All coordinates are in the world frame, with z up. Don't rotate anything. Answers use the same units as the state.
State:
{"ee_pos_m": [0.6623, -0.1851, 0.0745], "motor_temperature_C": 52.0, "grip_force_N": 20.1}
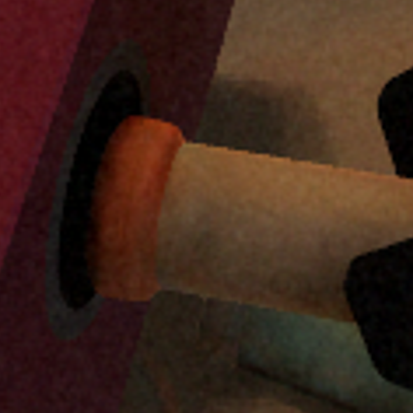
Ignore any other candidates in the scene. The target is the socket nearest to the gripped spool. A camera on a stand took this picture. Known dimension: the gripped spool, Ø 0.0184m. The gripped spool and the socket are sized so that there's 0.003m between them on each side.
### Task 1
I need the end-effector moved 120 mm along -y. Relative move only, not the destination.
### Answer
[0.0000, -0.1200, 0.0000]
